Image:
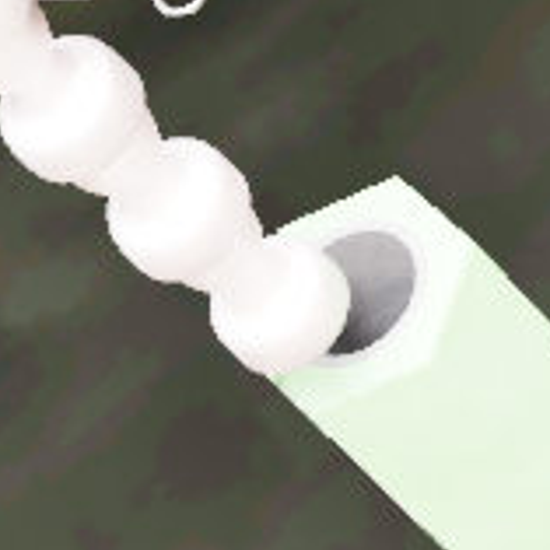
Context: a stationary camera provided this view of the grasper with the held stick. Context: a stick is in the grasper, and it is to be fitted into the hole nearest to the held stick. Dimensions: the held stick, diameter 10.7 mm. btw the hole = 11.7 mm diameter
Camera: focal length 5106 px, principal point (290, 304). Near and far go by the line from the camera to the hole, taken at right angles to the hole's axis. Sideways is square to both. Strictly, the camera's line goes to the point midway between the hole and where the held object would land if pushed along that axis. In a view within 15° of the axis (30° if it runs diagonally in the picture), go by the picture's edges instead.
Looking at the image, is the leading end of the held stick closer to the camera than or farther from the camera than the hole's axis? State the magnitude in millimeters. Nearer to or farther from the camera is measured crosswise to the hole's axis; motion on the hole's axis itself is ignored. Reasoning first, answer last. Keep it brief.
Lower end at (292, 316), hole at (352, 292)
Gap along the axis ≈ 6.8 mm
Pushed straight in, it lands at (333, 357)
Its miss has a component of 32.4 px closer to the camera
Scale that way ≈ 9.15 px/mm
Offset = 32.4 / 9.15 = 3.5 mm
So: Closer, 3.5 mm

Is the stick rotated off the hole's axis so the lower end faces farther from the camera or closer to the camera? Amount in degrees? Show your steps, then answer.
If it were straight, the stick would be seen about 43° from end-on
It's seen about 42° from end-on
Its top leans 43 - 42 = 1° closer to the camera, so its lower end points farther from the camera
So: Farther, 1°

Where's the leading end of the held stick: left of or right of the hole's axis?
Left

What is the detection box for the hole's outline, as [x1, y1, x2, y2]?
[289, 229, 416, 356]

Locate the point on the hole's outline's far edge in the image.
(315, 255)

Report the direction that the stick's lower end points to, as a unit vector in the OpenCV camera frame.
[0.49, 0.46, 0.74]

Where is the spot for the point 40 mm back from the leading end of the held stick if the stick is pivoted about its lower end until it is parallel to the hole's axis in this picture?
(31, 56)
